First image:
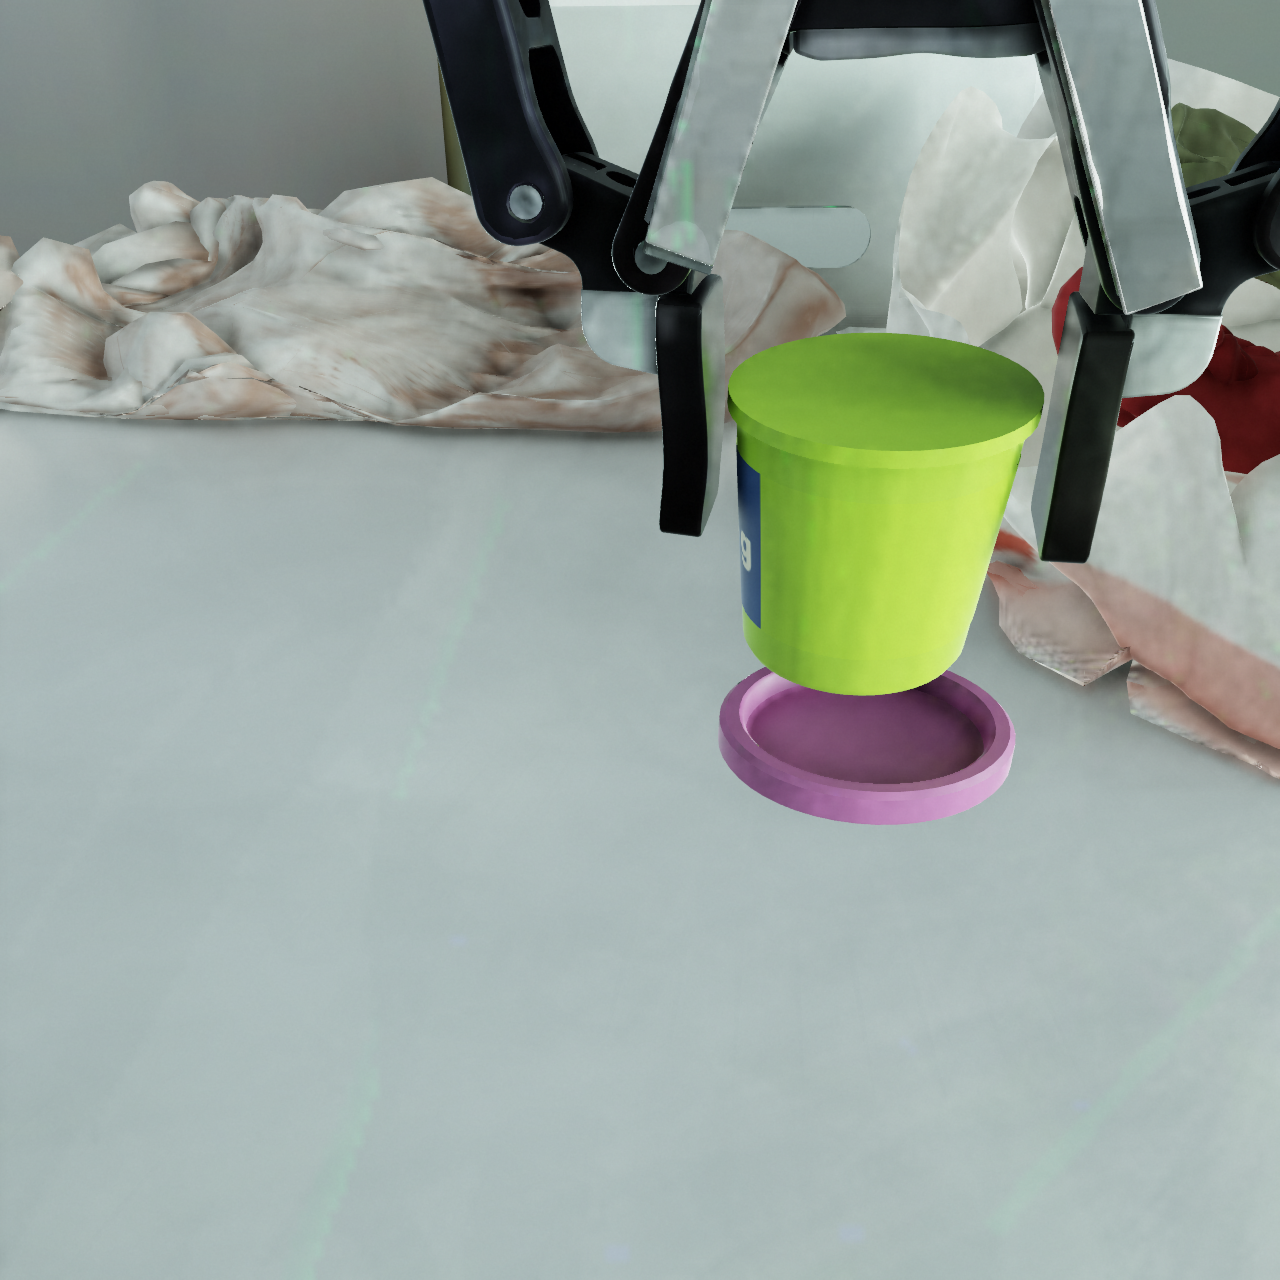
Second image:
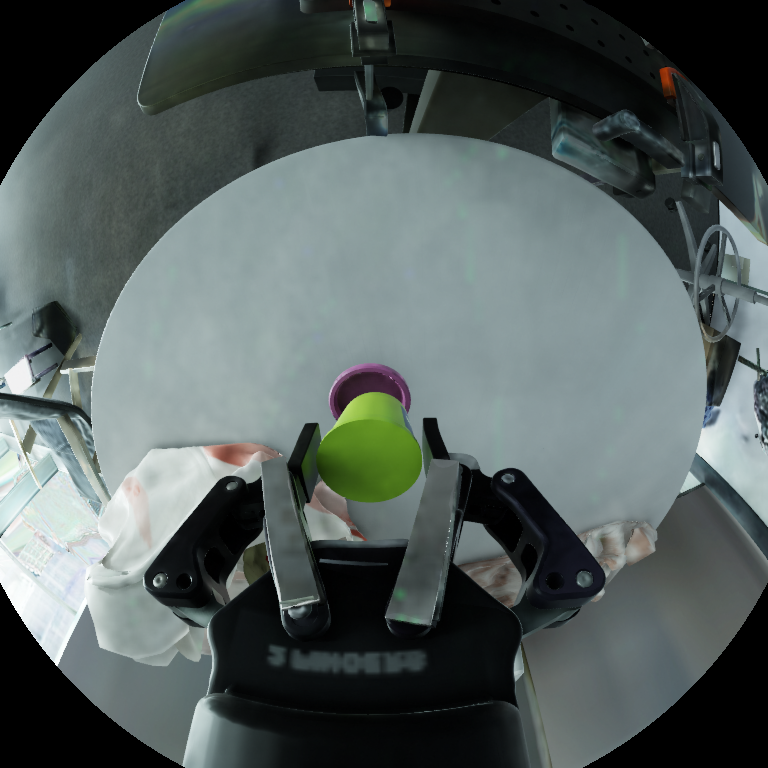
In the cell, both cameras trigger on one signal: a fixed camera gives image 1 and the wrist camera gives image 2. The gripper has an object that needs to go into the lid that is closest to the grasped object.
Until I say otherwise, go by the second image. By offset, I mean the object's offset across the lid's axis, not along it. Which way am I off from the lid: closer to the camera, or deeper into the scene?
Deeper into the scene.
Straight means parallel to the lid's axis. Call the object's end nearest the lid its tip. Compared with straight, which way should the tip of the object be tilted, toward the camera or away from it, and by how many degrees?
Toward the camera, 6°
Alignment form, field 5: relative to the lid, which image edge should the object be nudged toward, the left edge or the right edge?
Left edge
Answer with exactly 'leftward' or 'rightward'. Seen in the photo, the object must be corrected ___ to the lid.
leftward
